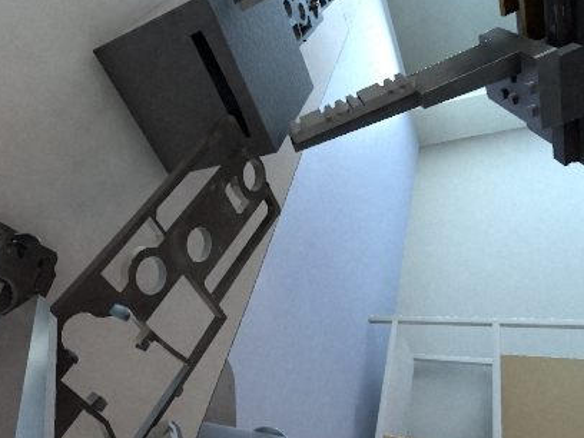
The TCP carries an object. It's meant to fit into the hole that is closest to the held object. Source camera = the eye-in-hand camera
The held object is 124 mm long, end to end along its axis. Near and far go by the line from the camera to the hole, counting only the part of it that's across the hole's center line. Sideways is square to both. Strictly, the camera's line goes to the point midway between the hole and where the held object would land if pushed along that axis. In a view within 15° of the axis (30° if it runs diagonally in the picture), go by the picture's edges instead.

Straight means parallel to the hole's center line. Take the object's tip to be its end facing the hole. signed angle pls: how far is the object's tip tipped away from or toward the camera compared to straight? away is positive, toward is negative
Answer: -11°
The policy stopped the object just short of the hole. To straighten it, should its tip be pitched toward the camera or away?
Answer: Its tip should be pitched away from the camera.
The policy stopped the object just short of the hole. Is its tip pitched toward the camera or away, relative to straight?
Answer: Its tip is pitched toward the camera.
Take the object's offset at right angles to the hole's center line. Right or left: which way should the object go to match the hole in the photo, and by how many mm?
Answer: Left, 23.2 mm
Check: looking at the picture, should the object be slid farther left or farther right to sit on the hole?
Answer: Farther left
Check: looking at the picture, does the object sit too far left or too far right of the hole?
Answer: Too far right
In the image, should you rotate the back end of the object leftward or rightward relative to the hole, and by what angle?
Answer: Rightward, 4°
